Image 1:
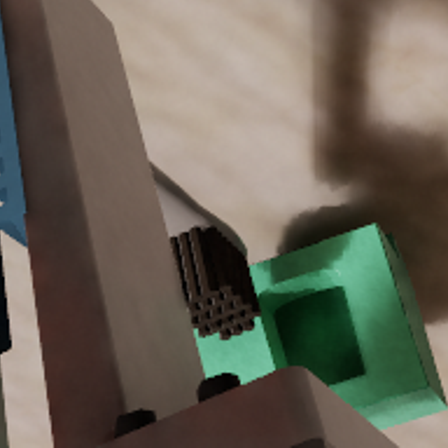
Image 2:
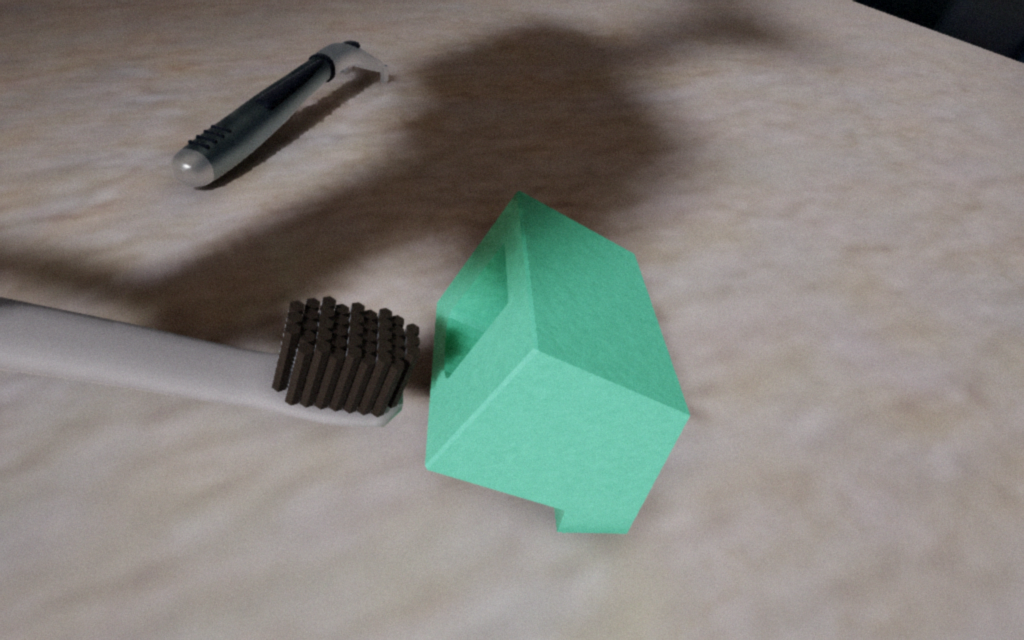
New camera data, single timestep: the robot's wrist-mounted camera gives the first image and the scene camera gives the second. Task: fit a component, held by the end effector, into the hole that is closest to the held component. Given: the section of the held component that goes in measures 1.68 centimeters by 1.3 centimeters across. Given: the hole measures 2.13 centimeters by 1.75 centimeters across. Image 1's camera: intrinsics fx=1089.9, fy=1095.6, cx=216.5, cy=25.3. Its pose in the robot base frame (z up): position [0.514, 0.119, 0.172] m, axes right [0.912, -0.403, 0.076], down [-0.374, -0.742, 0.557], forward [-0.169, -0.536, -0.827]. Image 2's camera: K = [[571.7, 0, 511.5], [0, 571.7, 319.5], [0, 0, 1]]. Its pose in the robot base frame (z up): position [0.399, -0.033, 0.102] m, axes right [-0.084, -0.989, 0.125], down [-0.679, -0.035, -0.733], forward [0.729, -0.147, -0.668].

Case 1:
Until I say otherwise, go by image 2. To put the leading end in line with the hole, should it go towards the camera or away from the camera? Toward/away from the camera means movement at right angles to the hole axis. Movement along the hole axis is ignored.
away
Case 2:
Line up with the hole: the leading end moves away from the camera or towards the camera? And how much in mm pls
away, 2.6 mm
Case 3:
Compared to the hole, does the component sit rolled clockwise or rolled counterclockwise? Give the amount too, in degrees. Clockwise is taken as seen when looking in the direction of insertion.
counterclockwise, 1.5°
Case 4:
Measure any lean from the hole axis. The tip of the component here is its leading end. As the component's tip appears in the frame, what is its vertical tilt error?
Tip tilted up
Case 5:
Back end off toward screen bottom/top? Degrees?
Toward screen bottom, 10.5°
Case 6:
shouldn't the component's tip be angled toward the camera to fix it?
no
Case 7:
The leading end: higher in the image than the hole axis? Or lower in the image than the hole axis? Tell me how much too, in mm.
lower, 13.9 mm
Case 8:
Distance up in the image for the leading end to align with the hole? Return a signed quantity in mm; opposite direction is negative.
13.9
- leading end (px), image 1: (233, 297)
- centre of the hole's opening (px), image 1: (309, 331)
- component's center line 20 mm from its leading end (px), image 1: (187, 257)
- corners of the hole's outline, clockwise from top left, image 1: (253, 291), (337, 263), (370, 373), (281, 401)
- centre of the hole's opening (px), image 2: (473, 311)
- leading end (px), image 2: (412, 375)
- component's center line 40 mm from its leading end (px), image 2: (133, 329)
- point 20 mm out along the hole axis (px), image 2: (366, 265)
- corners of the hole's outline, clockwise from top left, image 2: (504, 240), (508, 305), (443, 384), (446, 316)
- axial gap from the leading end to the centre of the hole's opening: 6.6 mm
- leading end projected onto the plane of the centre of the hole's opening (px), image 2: (448, 388)
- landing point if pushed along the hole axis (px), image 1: (243, 305)
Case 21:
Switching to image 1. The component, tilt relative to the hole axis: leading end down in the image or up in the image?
down
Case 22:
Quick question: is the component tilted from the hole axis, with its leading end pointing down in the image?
yes
